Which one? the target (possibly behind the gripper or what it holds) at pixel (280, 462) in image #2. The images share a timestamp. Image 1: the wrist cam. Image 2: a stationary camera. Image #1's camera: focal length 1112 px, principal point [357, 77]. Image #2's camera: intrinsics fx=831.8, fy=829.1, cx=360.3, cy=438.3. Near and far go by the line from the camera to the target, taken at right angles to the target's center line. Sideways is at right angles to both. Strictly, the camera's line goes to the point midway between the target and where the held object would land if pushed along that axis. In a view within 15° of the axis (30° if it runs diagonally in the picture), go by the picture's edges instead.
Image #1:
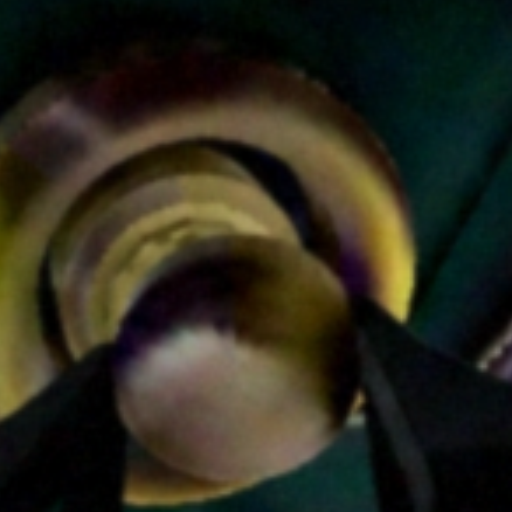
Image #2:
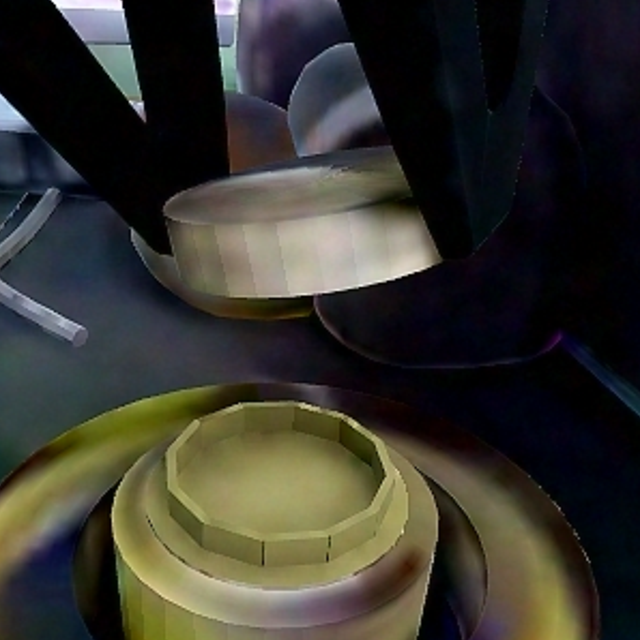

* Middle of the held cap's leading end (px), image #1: [239, 345]
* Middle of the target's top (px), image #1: [196, 309]
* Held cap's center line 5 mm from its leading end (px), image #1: [238, 360]
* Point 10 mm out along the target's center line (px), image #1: [207, 330]
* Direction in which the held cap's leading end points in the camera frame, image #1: [-0.08, -0.24, 0.97]
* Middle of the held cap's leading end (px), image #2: [329, 244]
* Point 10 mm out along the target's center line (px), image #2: [283, 407]
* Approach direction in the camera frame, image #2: [-0.10, 0.81, 0.58]
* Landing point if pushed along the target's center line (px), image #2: [313, 444]
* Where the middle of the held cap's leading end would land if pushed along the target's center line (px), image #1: [198, 275]
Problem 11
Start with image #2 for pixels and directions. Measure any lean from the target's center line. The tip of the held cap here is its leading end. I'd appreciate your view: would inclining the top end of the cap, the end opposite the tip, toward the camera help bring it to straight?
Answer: Yes
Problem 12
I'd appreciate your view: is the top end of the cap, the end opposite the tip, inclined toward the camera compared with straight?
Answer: No
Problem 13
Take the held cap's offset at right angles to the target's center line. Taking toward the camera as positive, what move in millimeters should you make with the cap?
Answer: 5 mm
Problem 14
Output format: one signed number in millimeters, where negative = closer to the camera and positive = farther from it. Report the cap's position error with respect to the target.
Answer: 5
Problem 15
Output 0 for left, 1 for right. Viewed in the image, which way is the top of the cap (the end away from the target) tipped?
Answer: 0
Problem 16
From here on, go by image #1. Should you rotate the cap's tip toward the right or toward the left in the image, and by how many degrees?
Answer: Toward the left, 15°
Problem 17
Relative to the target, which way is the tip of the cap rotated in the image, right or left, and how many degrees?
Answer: Right, 15 degrees
